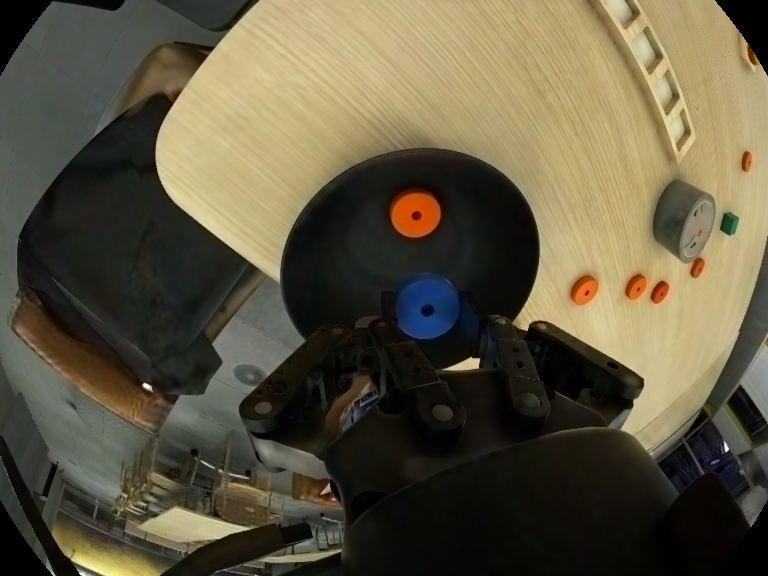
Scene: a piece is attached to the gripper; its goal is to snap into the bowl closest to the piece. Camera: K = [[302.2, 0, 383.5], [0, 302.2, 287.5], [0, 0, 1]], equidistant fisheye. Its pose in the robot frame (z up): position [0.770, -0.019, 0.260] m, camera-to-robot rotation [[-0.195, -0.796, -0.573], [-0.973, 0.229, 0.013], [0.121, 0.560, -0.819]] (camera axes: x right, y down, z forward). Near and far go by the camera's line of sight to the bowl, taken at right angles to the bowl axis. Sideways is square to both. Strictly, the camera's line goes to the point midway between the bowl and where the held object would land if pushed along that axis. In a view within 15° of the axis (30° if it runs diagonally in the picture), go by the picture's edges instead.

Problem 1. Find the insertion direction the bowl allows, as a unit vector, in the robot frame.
[0.00, 0.00, -1.00]
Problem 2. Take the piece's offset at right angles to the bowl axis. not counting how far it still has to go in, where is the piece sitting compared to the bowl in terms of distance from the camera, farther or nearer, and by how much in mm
nearer, 2 mm
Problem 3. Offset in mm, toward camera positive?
2 mm
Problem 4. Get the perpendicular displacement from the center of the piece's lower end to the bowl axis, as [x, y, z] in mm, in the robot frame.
[-1.6, -0.4, 0.0]
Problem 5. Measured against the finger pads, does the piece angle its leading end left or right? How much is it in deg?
0.3° right
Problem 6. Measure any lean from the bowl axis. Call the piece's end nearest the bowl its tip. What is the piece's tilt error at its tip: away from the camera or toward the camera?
The tip is off by 13.2° away from the camera.
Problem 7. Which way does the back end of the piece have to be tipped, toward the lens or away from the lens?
Away from the lens
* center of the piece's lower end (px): (424, 302)
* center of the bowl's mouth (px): (419, 288)
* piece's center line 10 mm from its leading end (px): (427, 310)
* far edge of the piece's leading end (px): (434, 328)
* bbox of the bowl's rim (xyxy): [284, 152, 537, 375]
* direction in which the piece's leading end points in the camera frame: [-0.04, -0.37, 0.93]
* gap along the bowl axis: 16 mm
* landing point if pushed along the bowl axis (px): (418, 286)
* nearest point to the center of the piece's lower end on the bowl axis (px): (425, 304)
